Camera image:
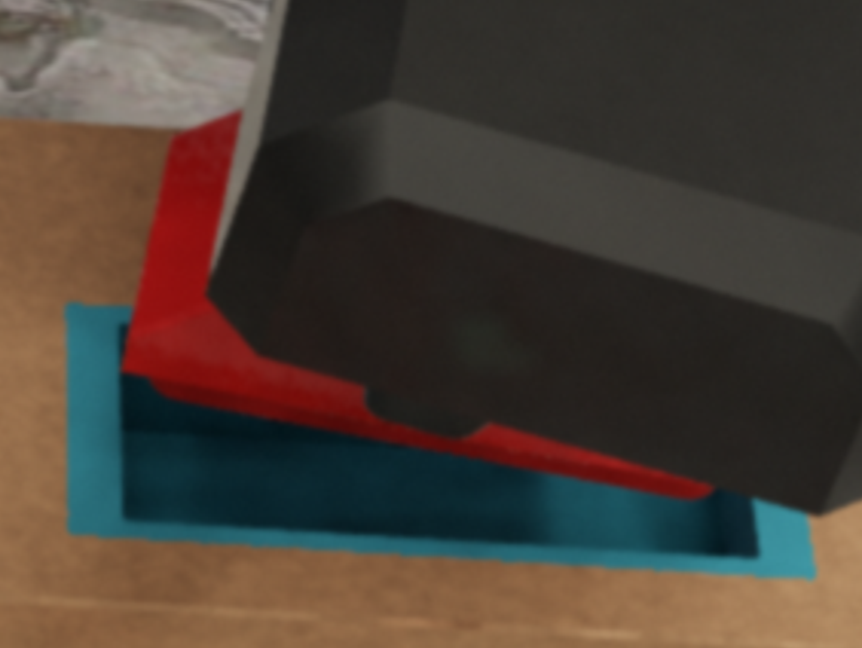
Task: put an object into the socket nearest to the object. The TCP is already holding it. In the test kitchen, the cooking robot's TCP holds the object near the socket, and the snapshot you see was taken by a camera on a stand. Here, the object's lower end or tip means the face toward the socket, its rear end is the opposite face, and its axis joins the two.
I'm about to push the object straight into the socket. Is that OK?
No. Tilt the object's rear end 3° to the left and 6° away from the viewer, pivoting on its lower end. Roll it 9° anticlockwise, as seen from its rear end. Then push it straight in.
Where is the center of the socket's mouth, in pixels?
[434, 439]
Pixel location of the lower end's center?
[442, 365]
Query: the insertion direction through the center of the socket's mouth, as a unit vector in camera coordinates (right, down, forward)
[-0.08, 0.79, 0.60]
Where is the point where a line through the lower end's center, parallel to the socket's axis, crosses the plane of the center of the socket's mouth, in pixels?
[432, 439]
